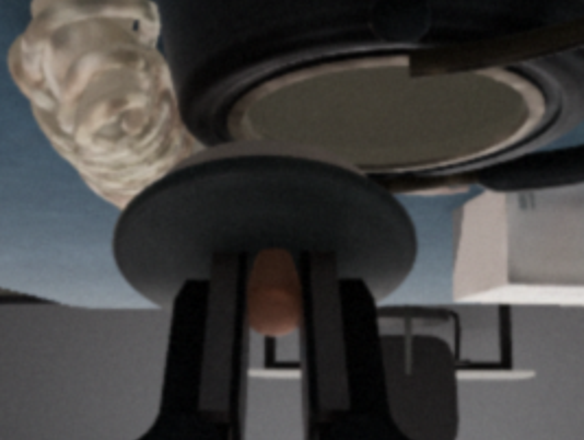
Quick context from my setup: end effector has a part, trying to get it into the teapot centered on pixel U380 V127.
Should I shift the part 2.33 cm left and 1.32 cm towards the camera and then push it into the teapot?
No. That move goes the wrong way. Tilt the part's rear end 21 degrees away from the camera, pivoting on its leading end. Shift the part 2.33 cm right and 1.32 cm towards the camera. Then guide it straight in.
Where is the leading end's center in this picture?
[264, 213]
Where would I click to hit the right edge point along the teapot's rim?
[522, 125]
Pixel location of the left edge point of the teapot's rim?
[243, 130]
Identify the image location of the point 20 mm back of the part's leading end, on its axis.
[264, 296]
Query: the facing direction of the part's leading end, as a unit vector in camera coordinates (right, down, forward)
[0.01, -0.88, 0.47]
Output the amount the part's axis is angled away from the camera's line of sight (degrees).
55 degrees
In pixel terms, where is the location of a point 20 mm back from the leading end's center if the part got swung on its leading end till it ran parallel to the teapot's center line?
[263, 307]
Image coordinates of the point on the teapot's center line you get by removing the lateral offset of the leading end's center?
[381, 195]
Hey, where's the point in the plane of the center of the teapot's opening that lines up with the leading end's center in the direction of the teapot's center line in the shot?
[265, 152]
